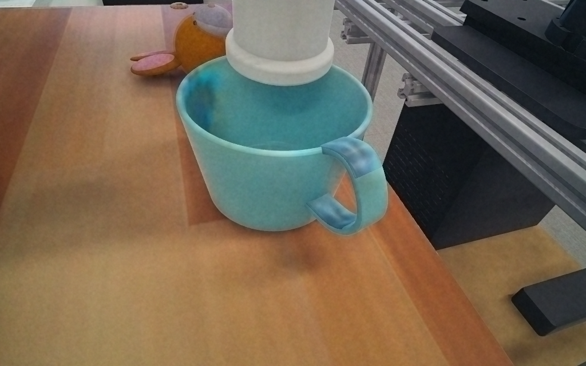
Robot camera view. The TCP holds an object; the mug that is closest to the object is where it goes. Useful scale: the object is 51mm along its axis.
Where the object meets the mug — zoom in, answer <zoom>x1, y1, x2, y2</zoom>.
<zoom>140, 0, 450, 310</zoom>
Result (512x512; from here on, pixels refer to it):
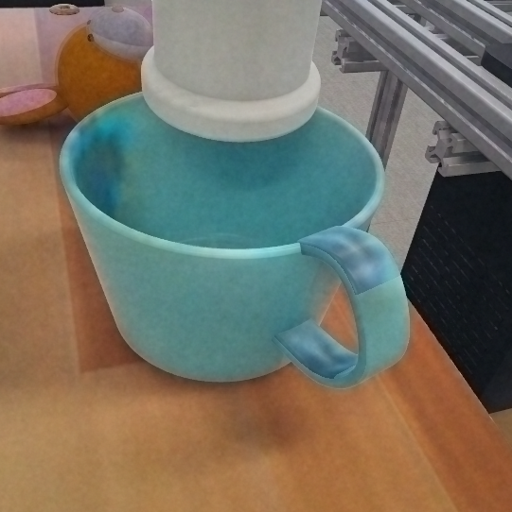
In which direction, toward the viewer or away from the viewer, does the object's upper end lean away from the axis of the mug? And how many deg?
Toward, 5°
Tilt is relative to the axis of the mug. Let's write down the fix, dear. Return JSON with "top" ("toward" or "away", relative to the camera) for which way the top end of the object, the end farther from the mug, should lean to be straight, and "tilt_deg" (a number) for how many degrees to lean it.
{"top": "away", "tilt_deg": 5}
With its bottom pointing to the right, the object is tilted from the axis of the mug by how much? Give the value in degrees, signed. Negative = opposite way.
-1
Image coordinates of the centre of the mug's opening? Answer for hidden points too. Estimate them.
[226, 151]
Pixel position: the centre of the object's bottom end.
[230, 94]
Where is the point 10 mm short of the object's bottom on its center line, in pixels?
[234, 35]
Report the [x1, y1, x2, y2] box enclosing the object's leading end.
[142, 53, 316, 144]
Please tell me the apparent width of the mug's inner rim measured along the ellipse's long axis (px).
307 px
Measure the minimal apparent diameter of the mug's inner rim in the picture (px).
158 px
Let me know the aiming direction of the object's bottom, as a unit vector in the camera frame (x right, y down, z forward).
[-0.09, 0.65, 0.75]
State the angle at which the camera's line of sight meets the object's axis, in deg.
61°
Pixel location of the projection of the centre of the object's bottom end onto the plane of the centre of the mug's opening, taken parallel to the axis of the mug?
[227, 152]
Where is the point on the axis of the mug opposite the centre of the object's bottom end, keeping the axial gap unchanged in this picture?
[229, 94]
